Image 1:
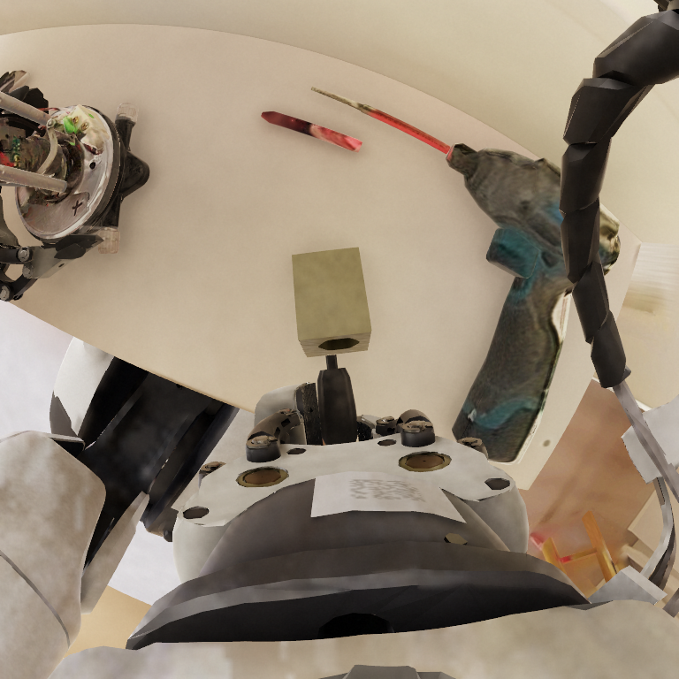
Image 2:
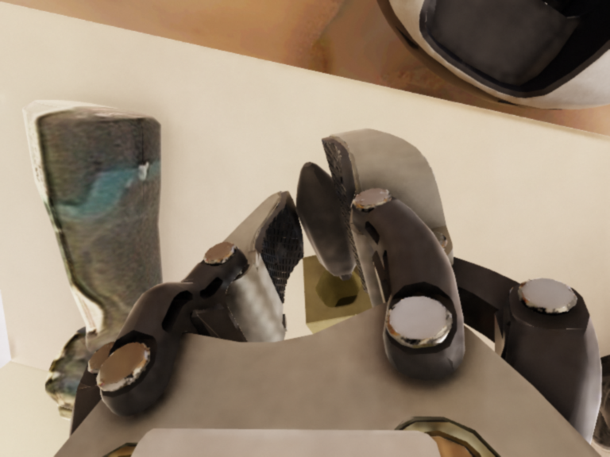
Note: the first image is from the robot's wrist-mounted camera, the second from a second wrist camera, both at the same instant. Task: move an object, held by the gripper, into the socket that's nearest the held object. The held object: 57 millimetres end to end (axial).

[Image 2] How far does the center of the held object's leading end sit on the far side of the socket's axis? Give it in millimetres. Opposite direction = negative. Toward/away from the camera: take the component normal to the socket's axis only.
0.2
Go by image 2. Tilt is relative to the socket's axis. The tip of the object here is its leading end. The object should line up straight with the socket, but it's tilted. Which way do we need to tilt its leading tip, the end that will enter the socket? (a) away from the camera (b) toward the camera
a
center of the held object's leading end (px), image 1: [330, 355]
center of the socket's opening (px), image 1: [338, 344]
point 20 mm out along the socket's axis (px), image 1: [343, 383]
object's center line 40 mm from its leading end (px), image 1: [339, 432]
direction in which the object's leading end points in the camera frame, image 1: [-0.11, -0.99, 0.08]
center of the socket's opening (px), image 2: [338, 285]
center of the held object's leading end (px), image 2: [345, 275]
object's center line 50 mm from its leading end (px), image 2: [313, 181]
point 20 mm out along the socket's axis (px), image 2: [327, 262]
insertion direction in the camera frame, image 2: [0.30, 0.59, 0.75]
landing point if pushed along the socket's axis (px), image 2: [348, 281]
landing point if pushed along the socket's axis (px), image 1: [329, 346]
